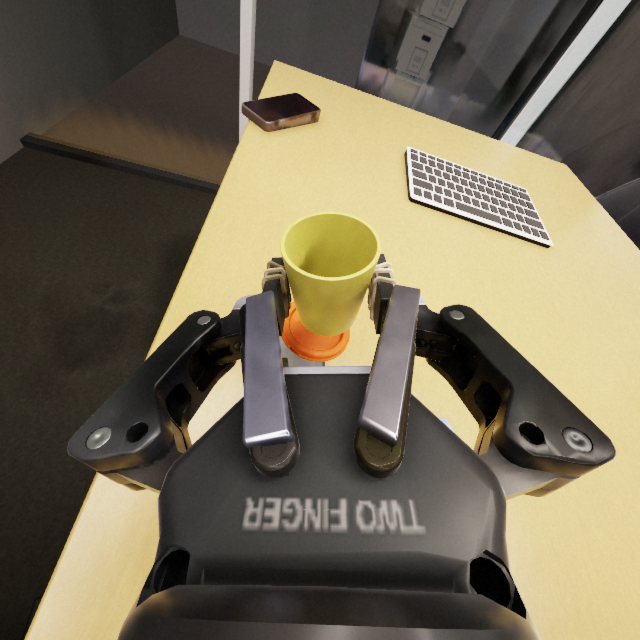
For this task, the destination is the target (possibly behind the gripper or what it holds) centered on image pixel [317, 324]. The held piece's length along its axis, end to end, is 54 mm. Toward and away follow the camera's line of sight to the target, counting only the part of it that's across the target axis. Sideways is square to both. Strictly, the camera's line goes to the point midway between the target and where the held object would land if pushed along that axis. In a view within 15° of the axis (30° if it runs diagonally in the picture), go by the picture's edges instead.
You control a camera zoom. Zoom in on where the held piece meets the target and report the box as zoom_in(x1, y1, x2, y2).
zoom_in(200, 220, 400, 420)
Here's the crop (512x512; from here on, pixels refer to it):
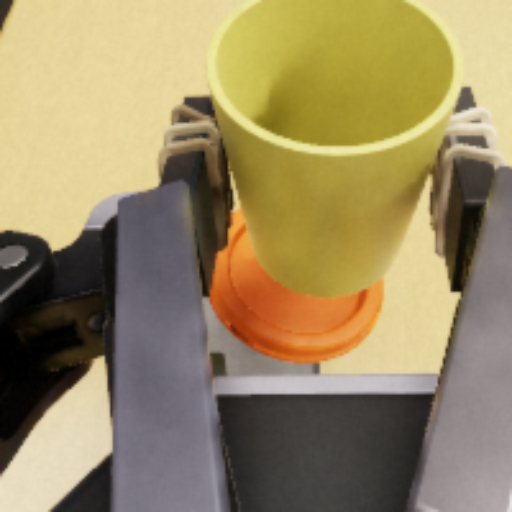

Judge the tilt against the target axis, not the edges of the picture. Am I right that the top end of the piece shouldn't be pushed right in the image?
No

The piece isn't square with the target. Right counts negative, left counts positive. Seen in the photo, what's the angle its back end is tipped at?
14°

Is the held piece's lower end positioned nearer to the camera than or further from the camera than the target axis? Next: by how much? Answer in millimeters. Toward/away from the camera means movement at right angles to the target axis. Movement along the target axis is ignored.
Nearer, 6 mm

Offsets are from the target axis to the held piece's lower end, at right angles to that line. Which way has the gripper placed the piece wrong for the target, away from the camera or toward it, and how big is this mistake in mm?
Toward the camera, 6 mm.
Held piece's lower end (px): [325, 233]
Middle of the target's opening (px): [300, 267]
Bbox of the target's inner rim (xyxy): [229, 208, 367, 332]
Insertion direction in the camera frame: [-0.26, 0.52, 0.82]
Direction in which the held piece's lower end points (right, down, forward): [-0.01, 0.55, 0.84]
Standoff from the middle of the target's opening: 26 mm
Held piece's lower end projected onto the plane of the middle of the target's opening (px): [299, 286]
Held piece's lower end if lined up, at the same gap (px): [326, 213]
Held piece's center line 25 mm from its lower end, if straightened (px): [358, 168]
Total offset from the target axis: 6 mm
